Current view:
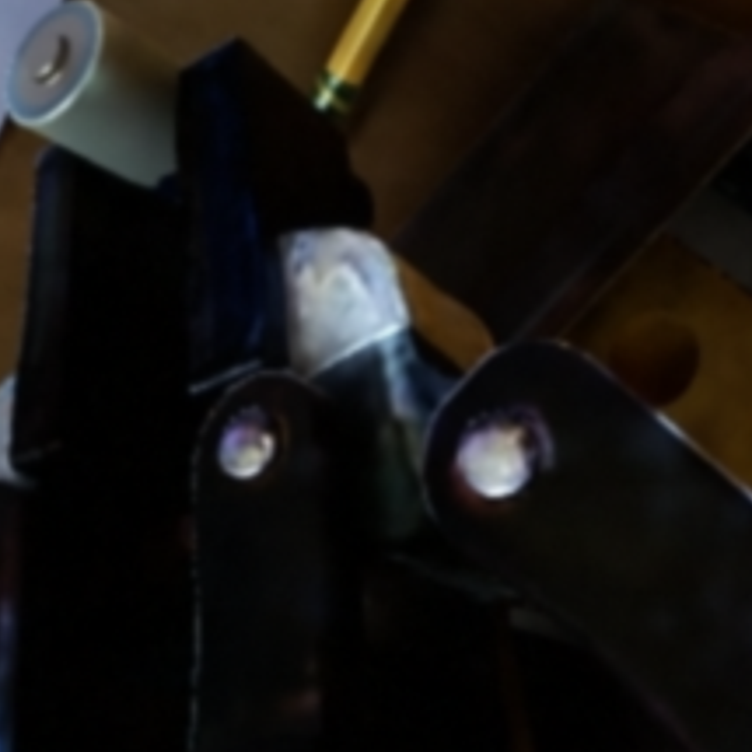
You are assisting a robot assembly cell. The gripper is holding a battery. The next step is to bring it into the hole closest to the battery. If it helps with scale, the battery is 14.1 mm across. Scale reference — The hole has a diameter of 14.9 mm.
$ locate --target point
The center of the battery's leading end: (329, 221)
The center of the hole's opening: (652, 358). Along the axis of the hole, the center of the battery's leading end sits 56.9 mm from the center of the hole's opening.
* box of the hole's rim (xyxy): [607, 310, 699, 408]
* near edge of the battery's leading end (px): (367, 243)
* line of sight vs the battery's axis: 40.3°
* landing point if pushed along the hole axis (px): (595, 368)
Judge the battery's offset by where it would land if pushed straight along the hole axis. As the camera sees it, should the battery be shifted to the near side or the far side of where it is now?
the near side
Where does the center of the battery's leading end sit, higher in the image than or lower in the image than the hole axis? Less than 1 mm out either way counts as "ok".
lower
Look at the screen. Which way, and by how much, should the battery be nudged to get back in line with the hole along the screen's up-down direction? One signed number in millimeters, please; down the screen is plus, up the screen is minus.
-6 mm
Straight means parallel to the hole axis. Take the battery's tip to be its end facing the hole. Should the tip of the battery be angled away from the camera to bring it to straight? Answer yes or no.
no
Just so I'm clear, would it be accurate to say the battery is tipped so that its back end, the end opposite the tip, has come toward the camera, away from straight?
Yes
